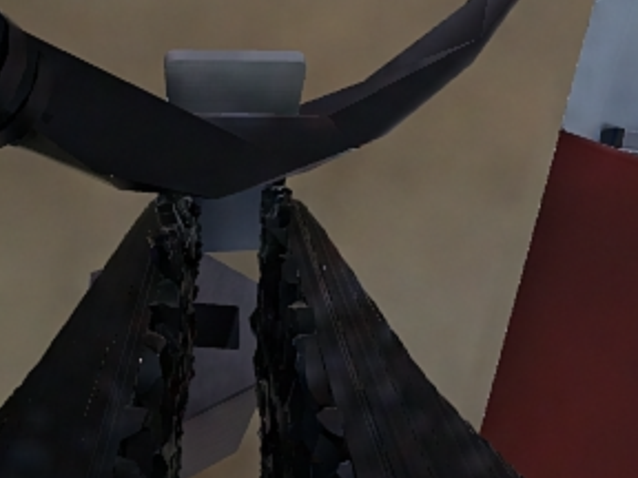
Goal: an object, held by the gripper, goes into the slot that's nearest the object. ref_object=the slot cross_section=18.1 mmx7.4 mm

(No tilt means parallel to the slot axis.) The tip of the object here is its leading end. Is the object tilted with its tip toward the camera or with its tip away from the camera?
It's tilted 6° with its tip away from the camera.
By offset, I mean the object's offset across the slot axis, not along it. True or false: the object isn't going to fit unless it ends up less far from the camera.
True
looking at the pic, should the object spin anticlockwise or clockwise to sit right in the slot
clockwise
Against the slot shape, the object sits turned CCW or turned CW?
CCW
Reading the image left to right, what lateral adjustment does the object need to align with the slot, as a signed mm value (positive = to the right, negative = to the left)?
-4.1 mm
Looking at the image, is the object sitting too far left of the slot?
No
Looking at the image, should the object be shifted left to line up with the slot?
Yes
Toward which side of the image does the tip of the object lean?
Right
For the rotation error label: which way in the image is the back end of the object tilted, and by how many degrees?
Left, 6°
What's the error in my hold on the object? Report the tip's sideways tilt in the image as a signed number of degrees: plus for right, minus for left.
6°
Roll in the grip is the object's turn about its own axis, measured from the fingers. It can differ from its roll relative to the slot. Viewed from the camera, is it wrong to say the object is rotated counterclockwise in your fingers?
No
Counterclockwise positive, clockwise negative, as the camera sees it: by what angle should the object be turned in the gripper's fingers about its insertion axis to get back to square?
-5°
